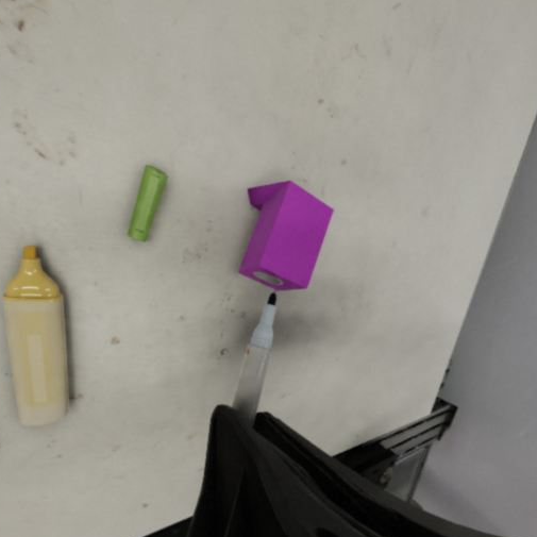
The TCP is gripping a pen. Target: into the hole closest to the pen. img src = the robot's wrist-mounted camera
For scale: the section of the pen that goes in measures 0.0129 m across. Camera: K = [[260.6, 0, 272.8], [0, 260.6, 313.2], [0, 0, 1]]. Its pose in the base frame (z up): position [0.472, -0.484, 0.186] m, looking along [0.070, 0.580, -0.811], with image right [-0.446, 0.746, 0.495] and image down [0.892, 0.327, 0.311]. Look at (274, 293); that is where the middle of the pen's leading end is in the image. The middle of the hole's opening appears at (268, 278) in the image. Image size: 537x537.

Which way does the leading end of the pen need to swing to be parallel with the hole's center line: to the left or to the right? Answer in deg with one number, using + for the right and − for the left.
+4.6
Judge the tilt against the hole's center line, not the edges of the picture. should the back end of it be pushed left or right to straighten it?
left
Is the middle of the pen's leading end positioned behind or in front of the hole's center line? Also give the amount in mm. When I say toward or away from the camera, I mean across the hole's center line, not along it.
Hard to tell from this view: probably between 18 mm in front and 6 mm in front. I'd look again from closer, or from another side.
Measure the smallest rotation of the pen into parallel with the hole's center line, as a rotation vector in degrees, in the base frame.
[0, 8, 0]
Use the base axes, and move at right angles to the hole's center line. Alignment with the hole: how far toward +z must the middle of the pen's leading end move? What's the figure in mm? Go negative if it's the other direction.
-10
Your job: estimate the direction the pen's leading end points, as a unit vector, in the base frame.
[-0.94, -0.01, -0.35]
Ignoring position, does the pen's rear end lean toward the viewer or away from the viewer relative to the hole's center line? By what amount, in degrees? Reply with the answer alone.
toward, 6.2 degrees
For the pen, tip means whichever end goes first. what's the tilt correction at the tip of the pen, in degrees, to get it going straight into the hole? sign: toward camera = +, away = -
+6.2°
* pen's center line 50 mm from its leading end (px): (250, 383)
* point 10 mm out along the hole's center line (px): (262, 294)
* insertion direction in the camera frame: [0.33, -0.94, 0.11]
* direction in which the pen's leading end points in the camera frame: [0.24, -0.95, 0.21]
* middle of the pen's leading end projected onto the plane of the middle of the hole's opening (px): (279, 278)
